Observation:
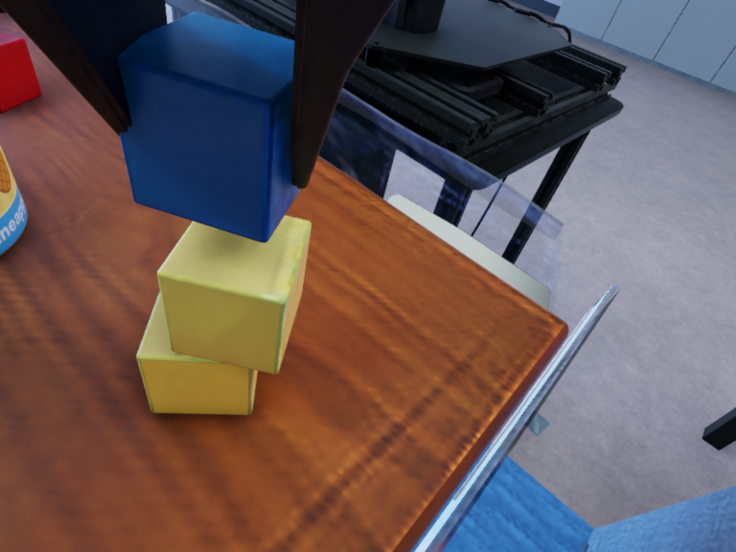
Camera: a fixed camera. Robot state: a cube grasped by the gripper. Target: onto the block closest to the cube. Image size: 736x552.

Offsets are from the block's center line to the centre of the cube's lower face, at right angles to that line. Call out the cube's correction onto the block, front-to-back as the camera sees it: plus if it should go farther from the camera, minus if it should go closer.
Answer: -3.3 mm

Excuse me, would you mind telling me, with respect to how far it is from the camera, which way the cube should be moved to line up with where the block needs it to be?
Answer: Nearer the camera

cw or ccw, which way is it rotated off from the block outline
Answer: cw

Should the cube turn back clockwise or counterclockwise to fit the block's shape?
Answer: counterclockwise

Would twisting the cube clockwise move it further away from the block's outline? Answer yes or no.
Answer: Yes

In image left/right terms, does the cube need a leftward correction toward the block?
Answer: No

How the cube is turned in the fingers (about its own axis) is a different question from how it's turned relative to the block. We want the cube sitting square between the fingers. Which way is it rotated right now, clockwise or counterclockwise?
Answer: Right now it's rotated clockwise, by 12°.

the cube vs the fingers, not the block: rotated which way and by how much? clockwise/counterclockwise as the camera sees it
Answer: clockwise, 12°
